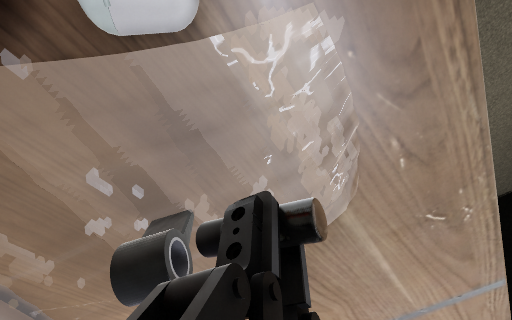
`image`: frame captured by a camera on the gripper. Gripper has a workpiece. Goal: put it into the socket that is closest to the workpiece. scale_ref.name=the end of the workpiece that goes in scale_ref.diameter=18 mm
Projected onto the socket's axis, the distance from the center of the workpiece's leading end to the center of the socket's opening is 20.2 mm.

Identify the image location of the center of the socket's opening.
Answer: (179, 258)
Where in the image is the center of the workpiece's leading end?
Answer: (206, 239)
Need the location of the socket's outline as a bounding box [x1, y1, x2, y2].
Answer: [170, 240, 188, 278]
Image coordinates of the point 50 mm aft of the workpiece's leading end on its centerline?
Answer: (294, 223)
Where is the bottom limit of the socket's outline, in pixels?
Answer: (183, 277)
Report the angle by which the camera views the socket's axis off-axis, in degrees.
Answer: 65°
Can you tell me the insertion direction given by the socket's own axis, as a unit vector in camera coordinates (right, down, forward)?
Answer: [-0.95, 0.30, 0.08]
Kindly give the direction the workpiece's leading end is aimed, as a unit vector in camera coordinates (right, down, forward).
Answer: [-0.84, 0.28, 0.46]
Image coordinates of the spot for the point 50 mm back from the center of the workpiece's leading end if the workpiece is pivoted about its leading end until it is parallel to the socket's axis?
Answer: (300, 211)
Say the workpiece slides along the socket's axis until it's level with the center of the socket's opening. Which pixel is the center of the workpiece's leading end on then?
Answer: (170, 250)
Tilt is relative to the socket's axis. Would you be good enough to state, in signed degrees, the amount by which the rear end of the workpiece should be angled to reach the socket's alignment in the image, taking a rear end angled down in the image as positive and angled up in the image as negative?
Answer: -5°
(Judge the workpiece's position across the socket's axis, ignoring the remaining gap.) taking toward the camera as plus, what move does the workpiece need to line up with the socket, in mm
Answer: -8.6 mm
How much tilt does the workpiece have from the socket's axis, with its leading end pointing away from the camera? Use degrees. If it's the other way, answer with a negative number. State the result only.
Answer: +22
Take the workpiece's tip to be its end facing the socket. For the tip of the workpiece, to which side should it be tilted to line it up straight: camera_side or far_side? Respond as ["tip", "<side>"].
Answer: ["tip", "camera_side"]
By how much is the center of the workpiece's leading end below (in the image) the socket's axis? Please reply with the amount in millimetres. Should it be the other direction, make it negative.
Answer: -5.5
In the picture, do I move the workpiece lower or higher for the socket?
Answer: Move it lower in the picture.
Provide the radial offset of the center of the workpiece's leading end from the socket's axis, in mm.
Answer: 10.2 mm
